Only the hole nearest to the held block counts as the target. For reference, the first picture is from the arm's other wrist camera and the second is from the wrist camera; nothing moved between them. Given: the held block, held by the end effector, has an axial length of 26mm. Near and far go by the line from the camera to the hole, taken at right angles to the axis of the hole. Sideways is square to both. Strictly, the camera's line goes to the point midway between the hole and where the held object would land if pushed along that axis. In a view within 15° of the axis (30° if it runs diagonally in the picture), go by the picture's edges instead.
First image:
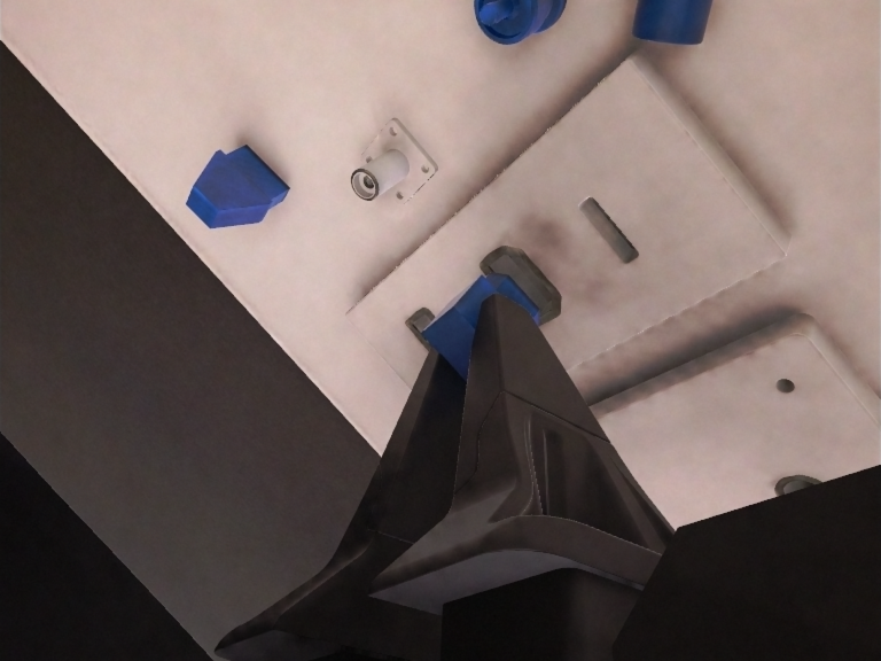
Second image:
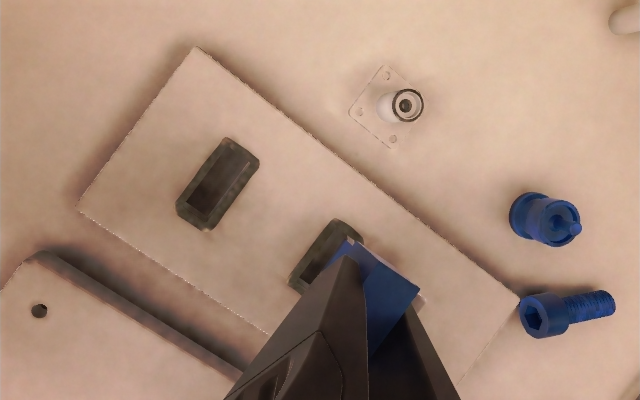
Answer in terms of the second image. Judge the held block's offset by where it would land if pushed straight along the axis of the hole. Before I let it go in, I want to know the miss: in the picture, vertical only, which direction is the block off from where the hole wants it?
Down
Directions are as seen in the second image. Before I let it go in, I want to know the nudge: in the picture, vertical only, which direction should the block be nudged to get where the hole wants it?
Up
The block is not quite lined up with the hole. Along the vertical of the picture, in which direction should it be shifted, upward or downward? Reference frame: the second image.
Upward
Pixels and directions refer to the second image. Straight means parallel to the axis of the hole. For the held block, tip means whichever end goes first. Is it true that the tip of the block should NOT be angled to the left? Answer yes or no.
yes
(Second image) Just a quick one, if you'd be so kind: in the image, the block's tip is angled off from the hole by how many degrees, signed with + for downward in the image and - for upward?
-3°
